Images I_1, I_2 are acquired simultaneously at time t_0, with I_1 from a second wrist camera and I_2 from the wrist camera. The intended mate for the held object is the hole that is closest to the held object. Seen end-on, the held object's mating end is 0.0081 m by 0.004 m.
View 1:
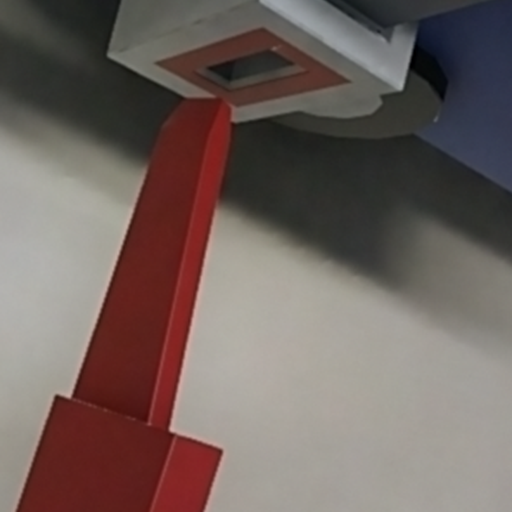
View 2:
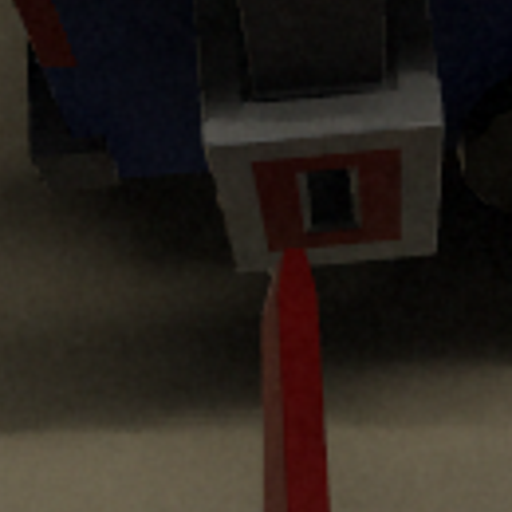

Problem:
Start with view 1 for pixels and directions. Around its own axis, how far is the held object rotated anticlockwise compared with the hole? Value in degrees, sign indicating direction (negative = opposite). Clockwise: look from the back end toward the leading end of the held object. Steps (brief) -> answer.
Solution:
Across its leading end, its midline runs from [186, 101] to [229, 101]
Matched to the hole, that would run from [191, 104] to [224, 98]
So it's rolled about 16° clockwise
Answer: -16

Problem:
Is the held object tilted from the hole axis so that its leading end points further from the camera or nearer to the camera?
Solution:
further

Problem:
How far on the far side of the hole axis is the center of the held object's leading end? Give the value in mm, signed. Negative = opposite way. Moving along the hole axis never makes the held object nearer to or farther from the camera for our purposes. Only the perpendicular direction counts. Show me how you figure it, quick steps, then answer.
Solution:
View 1: leading end at [207, 101], hole at [248, 70]
View 2: leading end at [288, 258], hole at [330, 201]
Let g be the gap along the axis, d the offset away from view 1's camera, and s the offset to the right in view 1
s ≈ -3.7 mm
In view 1 it looks 4.4 mm out along the axis: 0.93 g + 0.37 d + 0.01 s = 4.4
In view 2 it looks -4.6 mm across the axis (right is positive): 0.56 d + 0.83 s = -4.6
Solving: g = 5.9 mm, d = -2.7 mm
Answer: -2.7

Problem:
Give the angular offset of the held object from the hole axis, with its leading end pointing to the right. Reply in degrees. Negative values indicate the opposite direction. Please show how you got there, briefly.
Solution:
Leading end at [207, 101]
30 mm back along its center line: [125, 349]
If it were straight, that would be at [138, 354]
The difference has a component of 13.4 px to the left
At about 8.89 px/mm, that's 13.4 / 8.89 = 1.5 mm
Its back end leans asin(1.5 / 30) = 3° that way, so its leading end points to the right
Answer: +3
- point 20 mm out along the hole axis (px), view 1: [204, 233]
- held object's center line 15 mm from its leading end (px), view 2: [290, 404]
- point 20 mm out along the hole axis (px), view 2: [347, 392]
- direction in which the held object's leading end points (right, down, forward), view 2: [-0.04, -0.95, 0.32]
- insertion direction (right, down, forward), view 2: [-0.10, -0.94, 0.32]
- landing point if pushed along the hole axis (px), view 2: [284, 204]
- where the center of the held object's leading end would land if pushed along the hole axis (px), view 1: [220, 53]

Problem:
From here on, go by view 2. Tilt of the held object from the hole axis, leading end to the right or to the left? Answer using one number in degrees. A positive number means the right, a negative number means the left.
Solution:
+3

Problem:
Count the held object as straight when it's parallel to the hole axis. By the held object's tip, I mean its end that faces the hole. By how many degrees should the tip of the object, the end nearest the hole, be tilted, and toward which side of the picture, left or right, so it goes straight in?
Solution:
3° to the left
